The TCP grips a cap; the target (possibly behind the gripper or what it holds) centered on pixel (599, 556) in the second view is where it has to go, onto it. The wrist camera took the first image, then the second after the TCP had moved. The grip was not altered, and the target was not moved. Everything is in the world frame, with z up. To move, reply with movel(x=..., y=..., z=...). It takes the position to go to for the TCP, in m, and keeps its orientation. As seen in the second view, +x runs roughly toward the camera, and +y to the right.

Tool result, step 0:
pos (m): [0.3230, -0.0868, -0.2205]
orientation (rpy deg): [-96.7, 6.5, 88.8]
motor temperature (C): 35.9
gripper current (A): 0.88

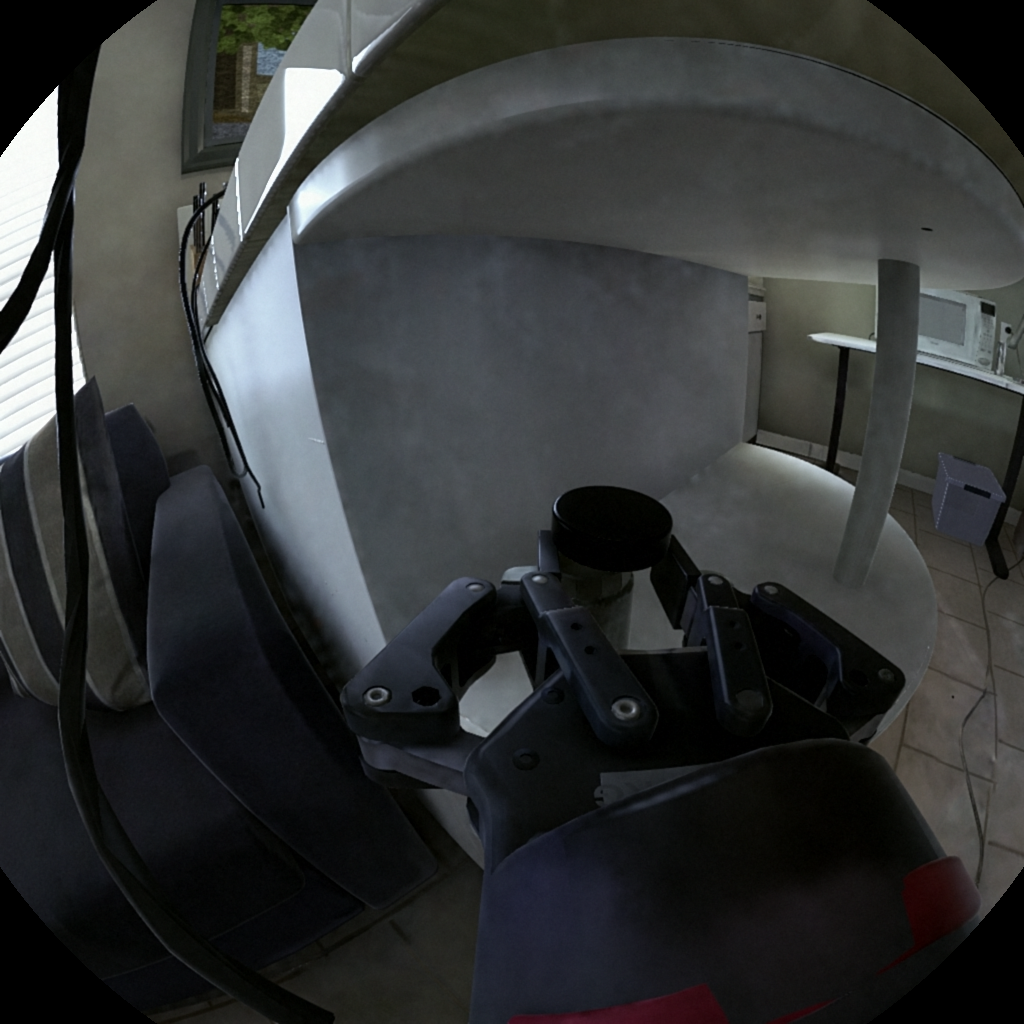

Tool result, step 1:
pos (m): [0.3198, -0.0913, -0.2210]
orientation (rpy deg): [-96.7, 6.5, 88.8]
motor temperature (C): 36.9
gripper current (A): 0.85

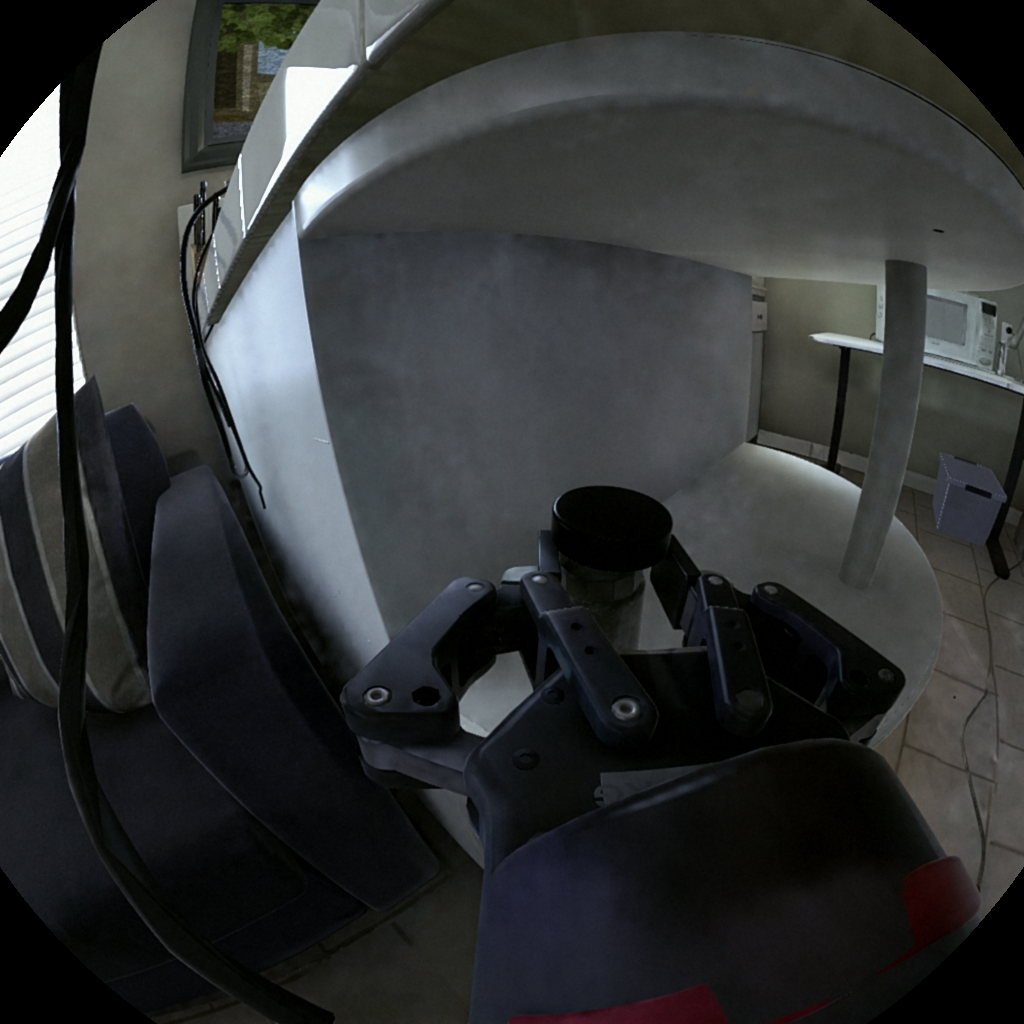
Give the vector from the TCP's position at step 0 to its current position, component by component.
[-0.0032, -0.0045, -0.0005]
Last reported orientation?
[-96.7, 6.5, 88.8]
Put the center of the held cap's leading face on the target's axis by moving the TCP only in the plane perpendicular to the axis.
movel(x=0.3029, y=-0.0927, z=-0.2210)
